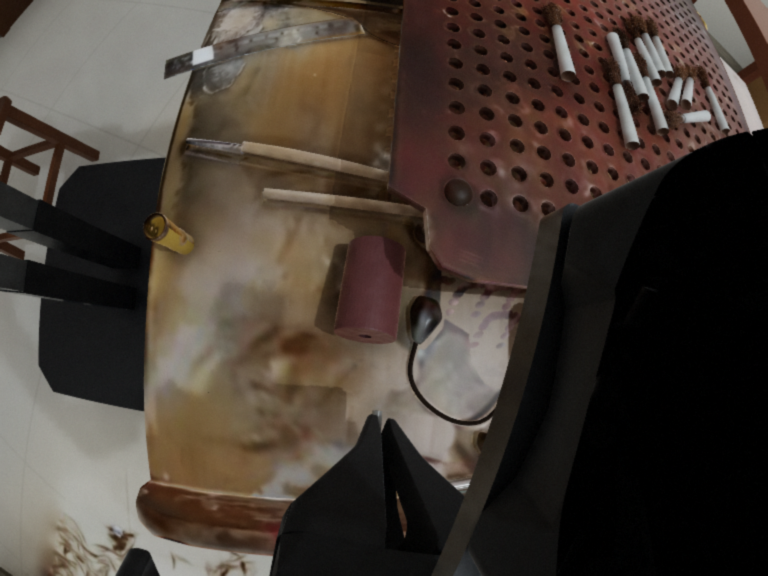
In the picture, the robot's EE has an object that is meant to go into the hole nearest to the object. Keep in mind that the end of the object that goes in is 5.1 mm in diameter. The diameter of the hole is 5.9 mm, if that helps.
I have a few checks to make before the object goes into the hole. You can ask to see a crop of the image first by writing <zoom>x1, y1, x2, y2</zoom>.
<zoom>310, 320, 450, 460</zoom>
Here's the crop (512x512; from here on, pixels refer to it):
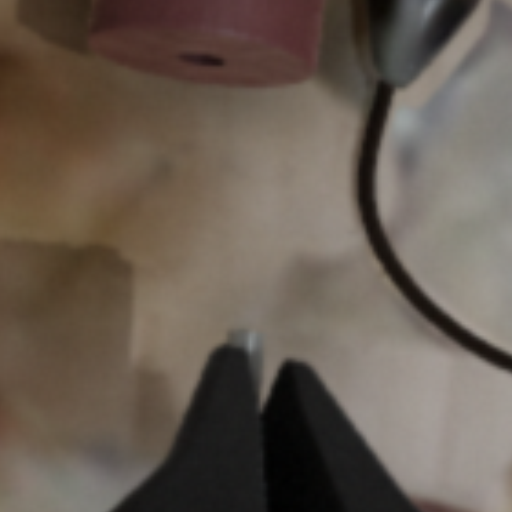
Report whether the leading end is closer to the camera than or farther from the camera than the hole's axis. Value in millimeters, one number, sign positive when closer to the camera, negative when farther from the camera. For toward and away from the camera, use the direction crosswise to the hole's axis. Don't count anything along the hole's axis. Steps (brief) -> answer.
Leading end at (246, 331), hole at (200, 59)
Gap along the axis ≈ 31.9 mm
Pushed straight in, it lands at (280, 54)
Its miss has a component of 15.3 px closer to the camera
Scale that way ≈ 1.95 px/mm
Offset = 15.3 / 1.95 = 7.8 mm
So: +7.8
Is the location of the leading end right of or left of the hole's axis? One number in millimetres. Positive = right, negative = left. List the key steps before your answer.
Leading end at (246, 331), hole at (200, 59)
Gap along the axis ≈ 31.9 mm
Pushed straight in, it lands at (280, 54)
Its miss has a component of 78.5 px right
Scale that way ≈ 8.5 px/mm
Offset = 78.5 / 8.5 = 9.2 mm
So: +9.2
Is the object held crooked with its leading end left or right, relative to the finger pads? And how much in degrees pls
Unclear from this view: probably between 41° left and 16° right. A closer look or another angle would help.
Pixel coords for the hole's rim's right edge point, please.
(225, 63)
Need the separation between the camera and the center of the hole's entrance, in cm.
16.1 cm
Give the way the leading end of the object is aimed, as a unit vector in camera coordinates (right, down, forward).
[0.09, -0.95, 0.31]
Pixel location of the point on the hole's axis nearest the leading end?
(165, 322)
